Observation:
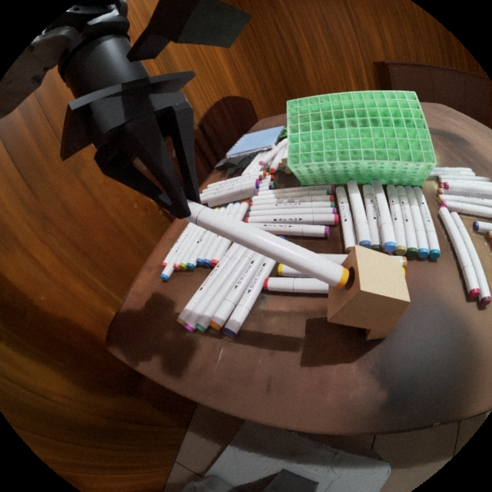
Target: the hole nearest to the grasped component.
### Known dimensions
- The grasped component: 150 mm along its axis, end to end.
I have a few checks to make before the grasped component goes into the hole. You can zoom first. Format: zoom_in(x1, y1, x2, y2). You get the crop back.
zoom_in(280, 210, 380, 310)
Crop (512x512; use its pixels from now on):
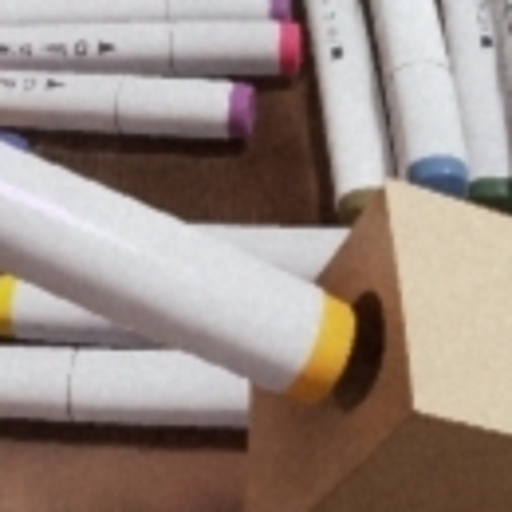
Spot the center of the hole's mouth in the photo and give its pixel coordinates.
(357, 351)
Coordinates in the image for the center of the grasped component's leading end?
(333, 356)
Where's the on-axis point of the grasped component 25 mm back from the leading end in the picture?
(173, 283)
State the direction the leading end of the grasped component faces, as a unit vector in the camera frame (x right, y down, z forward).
[0.89, 0.40, -0.20]
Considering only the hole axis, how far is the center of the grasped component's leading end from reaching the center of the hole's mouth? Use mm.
1.9 mm
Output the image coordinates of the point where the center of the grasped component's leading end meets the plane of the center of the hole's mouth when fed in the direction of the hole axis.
(344, 359)
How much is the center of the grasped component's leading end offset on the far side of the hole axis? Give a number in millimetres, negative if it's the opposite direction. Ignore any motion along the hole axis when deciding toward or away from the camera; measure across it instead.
3.5
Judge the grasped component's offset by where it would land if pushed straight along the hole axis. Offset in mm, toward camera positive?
-3.5 mm
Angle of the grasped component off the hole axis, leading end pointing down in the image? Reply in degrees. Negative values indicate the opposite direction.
9
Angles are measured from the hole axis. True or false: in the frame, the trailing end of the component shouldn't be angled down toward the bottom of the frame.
False
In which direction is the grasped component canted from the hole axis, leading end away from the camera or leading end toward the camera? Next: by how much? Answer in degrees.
7° toward
